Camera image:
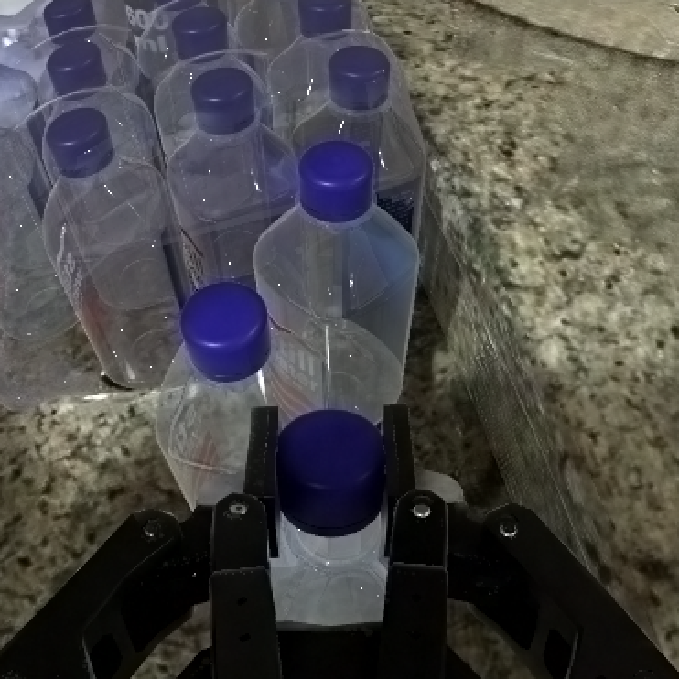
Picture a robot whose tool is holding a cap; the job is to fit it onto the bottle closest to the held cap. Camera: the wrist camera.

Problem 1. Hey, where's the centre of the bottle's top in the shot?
x=337, y=500
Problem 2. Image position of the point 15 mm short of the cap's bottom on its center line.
x=330, y=457
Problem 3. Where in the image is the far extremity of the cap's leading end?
x=331, y=454
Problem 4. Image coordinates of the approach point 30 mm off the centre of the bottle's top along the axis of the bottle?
x=337, y=453
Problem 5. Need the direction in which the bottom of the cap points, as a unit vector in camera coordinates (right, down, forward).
[0.01, 0.64, 0.77]
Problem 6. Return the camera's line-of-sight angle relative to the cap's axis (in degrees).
39
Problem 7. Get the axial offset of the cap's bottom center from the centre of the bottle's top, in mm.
6.2
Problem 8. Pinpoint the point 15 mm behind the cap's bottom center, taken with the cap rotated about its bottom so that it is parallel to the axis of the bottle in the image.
x=330, y=471
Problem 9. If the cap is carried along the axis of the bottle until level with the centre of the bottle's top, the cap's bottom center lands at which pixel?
x=331, y=502
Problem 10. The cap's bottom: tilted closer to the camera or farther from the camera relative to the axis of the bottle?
closer
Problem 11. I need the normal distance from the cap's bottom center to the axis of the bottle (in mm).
1.9
